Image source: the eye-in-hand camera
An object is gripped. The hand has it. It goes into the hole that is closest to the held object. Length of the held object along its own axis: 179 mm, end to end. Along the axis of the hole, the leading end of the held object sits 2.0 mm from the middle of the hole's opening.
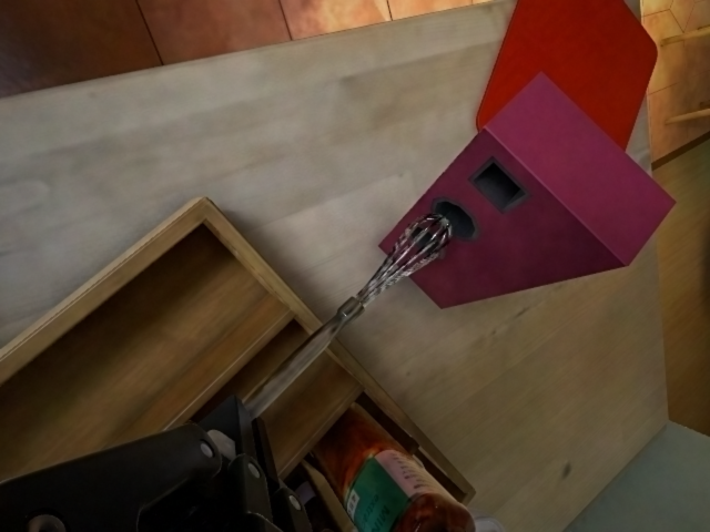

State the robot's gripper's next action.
Shift the object 3 mm right and 2 mm towards the camera. Then slide it straight in.
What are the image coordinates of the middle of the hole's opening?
[454, 219]
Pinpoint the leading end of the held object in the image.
[445, 219]
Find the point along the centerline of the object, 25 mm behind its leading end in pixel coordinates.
[407, 256]
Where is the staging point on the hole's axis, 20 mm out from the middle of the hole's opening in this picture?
[425, 249]
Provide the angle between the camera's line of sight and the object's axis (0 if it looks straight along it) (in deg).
62
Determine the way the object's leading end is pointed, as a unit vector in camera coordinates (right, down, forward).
[0.71, -0.66, 0.24]
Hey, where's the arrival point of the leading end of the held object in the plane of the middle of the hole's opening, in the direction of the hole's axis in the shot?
[448, 217]
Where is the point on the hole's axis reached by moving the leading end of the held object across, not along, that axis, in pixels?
[451, 222]
